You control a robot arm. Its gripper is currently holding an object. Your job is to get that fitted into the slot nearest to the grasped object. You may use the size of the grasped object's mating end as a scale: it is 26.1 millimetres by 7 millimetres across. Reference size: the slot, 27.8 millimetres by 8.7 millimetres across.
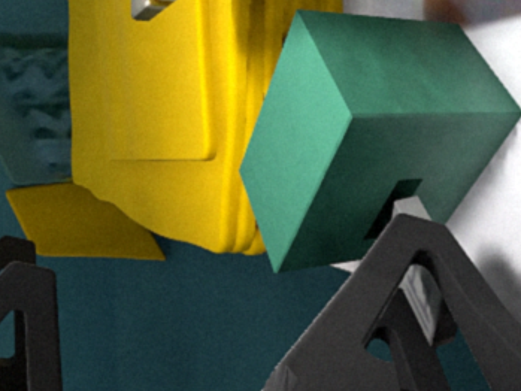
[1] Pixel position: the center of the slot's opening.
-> (392, 210)

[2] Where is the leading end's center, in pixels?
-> (400, 226)

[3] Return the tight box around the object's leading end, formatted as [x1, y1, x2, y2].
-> [385, 194, 416, 254]

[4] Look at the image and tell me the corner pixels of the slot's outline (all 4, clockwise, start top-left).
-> (398, 180), (423, 178), (386, 236), (362, 240)

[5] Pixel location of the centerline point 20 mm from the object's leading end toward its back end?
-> (428, 281)

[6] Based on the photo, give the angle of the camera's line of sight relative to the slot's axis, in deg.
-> 61

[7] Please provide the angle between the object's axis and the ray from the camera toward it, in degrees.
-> 57

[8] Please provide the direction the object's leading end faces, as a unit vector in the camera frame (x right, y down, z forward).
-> [-0.37, -0.66, 0.66]

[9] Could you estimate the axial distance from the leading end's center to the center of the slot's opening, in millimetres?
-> 4

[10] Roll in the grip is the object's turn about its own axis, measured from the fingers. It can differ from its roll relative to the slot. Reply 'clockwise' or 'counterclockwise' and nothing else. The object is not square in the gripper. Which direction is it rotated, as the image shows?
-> counterclockwise

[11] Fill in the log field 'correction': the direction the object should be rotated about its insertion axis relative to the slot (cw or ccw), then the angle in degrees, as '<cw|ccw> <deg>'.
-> cw 16

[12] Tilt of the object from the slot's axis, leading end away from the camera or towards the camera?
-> away

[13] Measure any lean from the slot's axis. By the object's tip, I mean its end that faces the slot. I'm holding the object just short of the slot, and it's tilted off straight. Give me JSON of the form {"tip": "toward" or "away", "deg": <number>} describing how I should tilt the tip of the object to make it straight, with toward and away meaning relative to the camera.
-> {"tip": "toward", "deg": 6}

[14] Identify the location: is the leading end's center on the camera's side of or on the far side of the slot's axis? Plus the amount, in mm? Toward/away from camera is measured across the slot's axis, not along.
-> 3 mm to the far side

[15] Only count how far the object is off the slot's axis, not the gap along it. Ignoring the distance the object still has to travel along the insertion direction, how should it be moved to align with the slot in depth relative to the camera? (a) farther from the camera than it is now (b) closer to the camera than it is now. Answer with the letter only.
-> b
